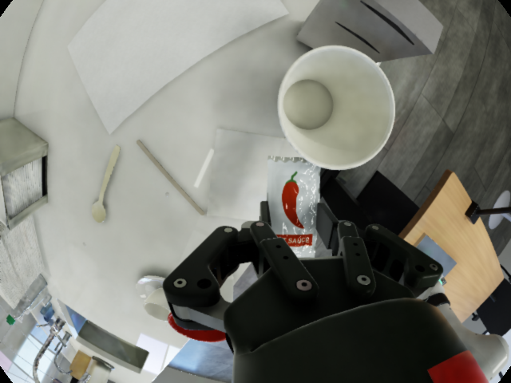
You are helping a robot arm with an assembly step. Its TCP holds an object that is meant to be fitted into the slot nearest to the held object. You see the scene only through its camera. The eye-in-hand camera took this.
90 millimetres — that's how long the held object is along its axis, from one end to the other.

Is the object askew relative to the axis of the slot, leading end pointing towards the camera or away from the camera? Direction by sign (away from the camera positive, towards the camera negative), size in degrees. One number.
+14.9
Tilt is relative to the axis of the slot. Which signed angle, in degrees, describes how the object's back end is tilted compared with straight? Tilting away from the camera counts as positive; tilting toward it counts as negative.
-14.9°
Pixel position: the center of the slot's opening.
(359, 37)
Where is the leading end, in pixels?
(295, 157)
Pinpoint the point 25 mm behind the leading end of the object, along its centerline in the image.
(293, 188)
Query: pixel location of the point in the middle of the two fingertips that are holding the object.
(292, 212)
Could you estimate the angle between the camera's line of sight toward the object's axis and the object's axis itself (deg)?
84.6
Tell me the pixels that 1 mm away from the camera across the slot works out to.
0.5
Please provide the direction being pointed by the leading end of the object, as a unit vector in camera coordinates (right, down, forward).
[0.03, -1.00, -0.07]
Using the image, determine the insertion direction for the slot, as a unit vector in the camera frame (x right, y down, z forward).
[0.43, -0.82, -0.38]
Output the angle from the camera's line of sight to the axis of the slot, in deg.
62.3
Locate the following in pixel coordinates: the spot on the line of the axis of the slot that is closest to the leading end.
(295, 157)
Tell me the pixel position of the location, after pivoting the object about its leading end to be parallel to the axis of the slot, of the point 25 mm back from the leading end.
(280, 183)
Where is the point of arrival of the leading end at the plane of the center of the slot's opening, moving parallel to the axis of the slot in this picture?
(358, 37)
